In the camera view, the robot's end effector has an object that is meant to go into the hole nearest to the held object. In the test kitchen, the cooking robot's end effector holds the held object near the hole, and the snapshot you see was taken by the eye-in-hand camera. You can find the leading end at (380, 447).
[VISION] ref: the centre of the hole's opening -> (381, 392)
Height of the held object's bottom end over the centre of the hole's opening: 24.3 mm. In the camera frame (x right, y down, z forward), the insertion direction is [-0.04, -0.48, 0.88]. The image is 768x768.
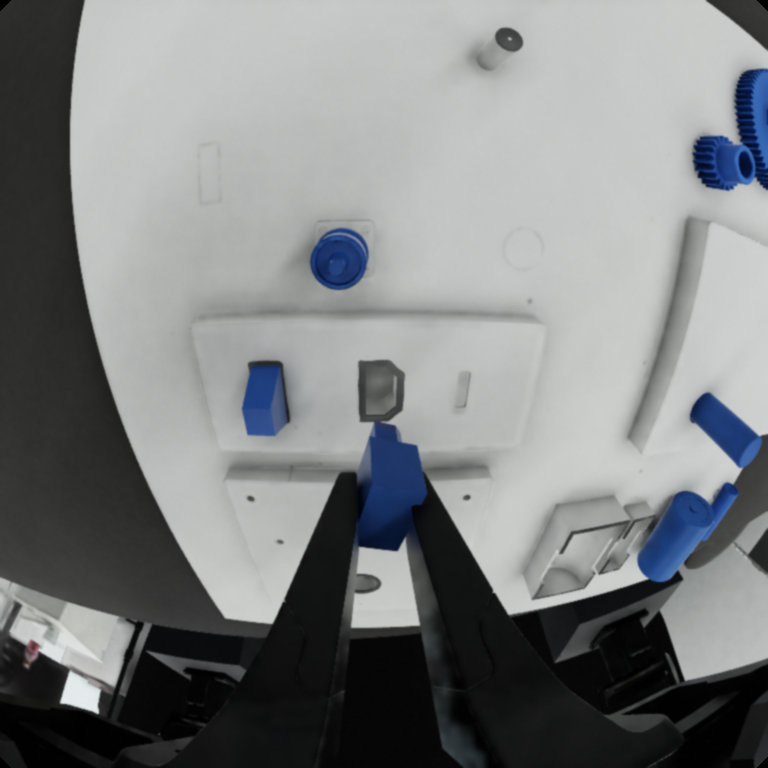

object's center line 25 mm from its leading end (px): (385, 515)
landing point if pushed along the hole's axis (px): (377, 402)

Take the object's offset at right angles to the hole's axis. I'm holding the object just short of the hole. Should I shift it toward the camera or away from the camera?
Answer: I should shift it toward the camera.

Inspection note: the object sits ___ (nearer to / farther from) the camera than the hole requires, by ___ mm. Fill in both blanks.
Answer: Farther from, 3.6 mm

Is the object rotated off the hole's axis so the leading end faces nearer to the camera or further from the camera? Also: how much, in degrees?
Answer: 0 degrees

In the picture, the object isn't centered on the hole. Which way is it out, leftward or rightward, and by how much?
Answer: Leftward, 1.4 mm

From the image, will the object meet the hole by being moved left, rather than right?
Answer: No

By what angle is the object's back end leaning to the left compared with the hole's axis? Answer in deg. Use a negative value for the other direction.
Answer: -1
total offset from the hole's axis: 3.8 mm
